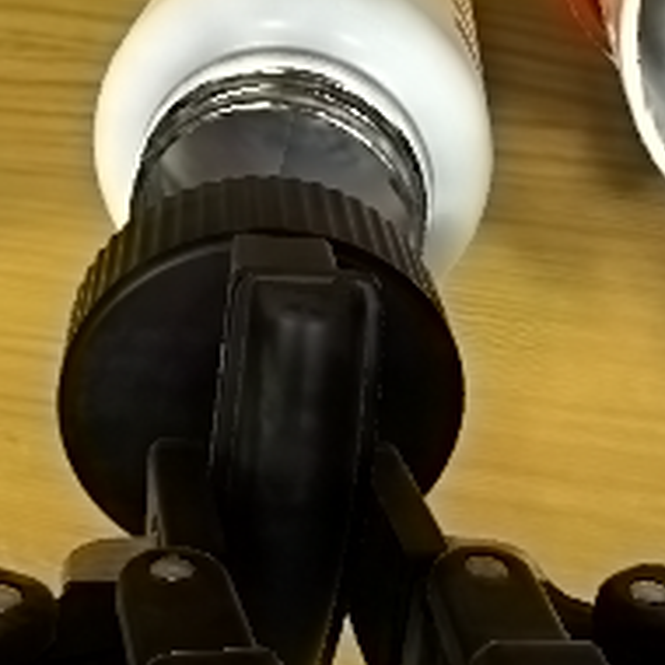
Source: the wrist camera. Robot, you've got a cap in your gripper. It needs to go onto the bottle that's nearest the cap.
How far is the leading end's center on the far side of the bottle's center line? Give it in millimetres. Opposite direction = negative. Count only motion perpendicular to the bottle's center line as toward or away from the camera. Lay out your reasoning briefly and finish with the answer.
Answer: Leading end at [256, 347], bottle at [271, 239]
Gap along the axis ≈ 28.7 mm
Pushed straight on, it lands at [276, 269]
Its miss has a component of 28.3 px further from the camera
Scale that way ≈ 4.39 px/mm
Offset = 28.3 / 4.39 = 6.4 mm
Answer: 6.4
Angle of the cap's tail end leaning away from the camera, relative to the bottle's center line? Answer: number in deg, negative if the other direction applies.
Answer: -4
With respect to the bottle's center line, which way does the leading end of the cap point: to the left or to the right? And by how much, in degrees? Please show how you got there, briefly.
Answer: Leading end at [256, 347]
50 mm back along its center line: [271, 528]
If it were straight, that would be at [206, 532]
The difference has a component of 61.2 px to the right
At about 6.83 px/mm, that's 61.2 / 6.83 = 9.0 mm
Its tail end leans asin(9.0 / 50) = 10° that way, so its leading end points to the left
Answer: Left, 10°
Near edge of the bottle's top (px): [305, 104]
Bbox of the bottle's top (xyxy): [127, 100, 417, 362]
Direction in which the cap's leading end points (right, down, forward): [0.10, -0.54, 0.84]
